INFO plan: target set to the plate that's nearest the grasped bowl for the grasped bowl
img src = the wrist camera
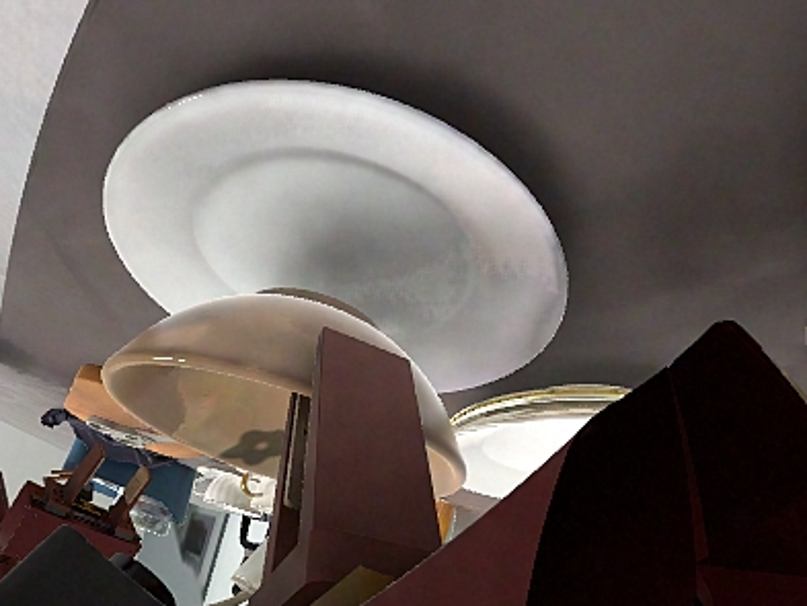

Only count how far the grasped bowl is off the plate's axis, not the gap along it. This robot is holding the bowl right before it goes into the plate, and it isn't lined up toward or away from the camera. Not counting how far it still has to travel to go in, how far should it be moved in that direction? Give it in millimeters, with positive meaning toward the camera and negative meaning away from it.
+14.9 mm
